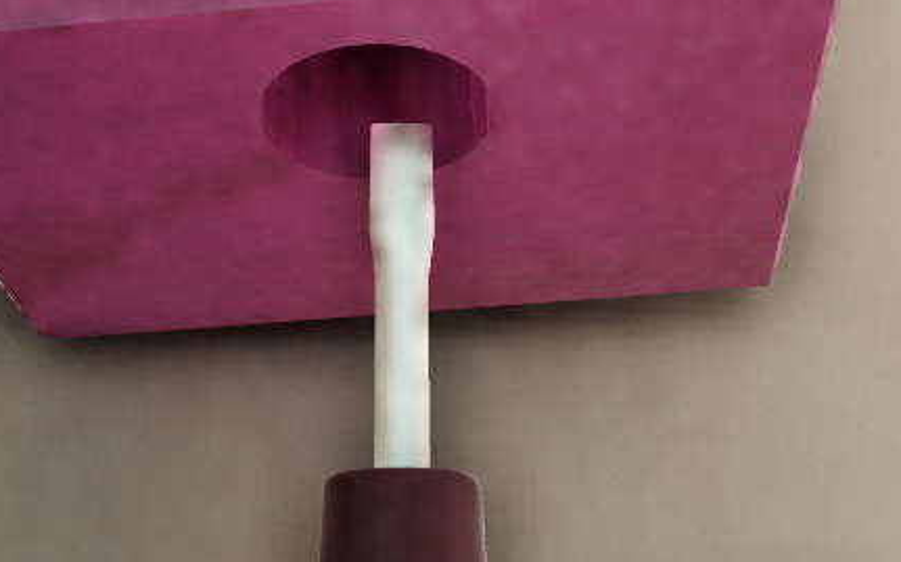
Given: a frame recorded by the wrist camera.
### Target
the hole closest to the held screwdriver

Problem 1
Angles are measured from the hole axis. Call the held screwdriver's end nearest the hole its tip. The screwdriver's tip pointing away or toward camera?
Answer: toward
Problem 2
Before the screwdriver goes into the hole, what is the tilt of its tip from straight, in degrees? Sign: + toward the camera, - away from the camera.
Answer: +12.4°
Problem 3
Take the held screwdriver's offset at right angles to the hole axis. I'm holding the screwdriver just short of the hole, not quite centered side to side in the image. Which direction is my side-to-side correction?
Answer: Leftward.
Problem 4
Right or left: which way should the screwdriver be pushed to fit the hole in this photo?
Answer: It should be pushed to the left.
